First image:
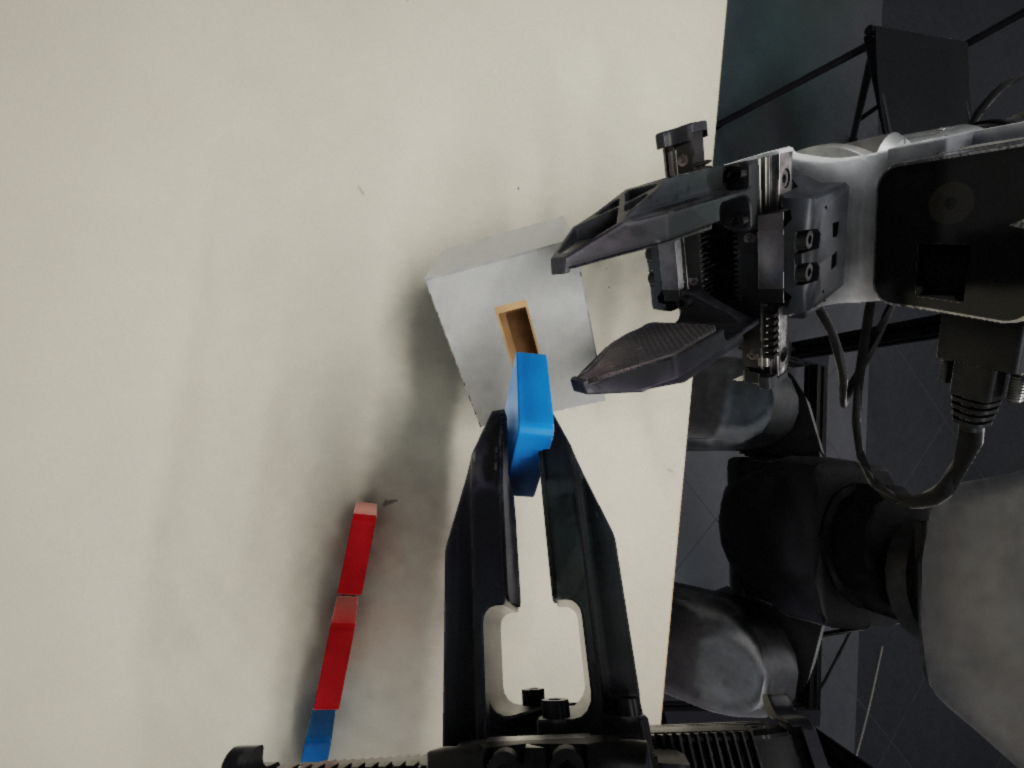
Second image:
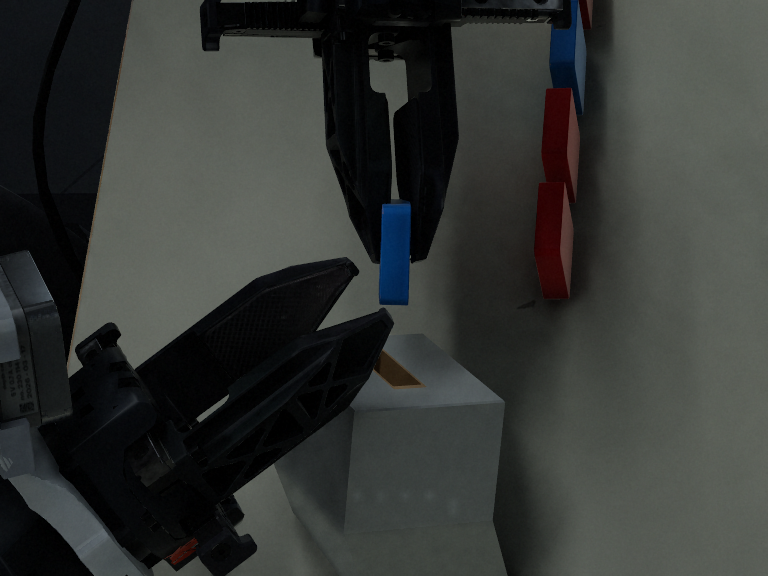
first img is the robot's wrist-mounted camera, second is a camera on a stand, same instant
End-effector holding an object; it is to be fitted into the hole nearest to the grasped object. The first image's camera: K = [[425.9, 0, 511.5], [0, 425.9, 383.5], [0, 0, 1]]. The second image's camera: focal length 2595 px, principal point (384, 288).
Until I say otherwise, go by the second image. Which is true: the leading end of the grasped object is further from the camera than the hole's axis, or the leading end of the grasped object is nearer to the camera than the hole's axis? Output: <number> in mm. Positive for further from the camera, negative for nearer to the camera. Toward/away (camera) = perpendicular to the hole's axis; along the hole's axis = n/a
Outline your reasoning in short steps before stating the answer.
The second image: leading end at (393, 300), hole at (387, 367)
The first image: leading end at (523, 387), hole at (523, 350)
Let g be the gap along the axis, d the offset away from the second image's camera, and s the offset to the right in the second image
s ≈ -0.1 mm
In the second image it looks 21.9 mm out along the axis: 0.94 g + 0.34 d = 21.9
In the first image it looks 12.1 mm out along the axis: 0.45 g + 0.88 d - 0.18 s = 12.1
Solving: g = 22.5 mm, d = 2.2 mm
So: 2.2
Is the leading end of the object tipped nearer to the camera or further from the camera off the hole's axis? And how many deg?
12 deg nearer
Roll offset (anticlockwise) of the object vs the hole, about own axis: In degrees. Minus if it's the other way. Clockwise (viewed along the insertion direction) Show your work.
Across its leading end, its midline runs from (378, 300) to (407, 300)
Matched to the hole, that would run from (380, 300) to (406, 300)
So it's rolled about 23° clockwise
So: -23
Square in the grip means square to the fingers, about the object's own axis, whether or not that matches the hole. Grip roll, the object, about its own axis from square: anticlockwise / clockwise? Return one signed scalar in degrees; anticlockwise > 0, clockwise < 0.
-14
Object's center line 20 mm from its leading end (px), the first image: (525, 434)
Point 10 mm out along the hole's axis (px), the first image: (523, 363)
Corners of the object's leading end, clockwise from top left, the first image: (516, 348), (546, 351), (528, 420), (503, 418)
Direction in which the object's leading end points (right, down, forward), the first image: [-0.01, -0.69, 0.73]
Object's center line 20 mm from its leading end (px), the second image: (395, 239)
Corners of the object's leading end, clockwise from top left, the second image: (378, 294), (406, 295), (408, 306), (379, 305)
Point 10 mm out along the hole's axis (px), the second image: (389, 339)
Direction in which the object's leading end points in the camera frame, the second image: [-0.03, 0.99, 0.11]
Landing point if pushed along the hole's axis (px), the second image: (387, 365)
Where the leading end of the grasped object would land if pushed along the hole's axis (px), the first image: (522, 356)
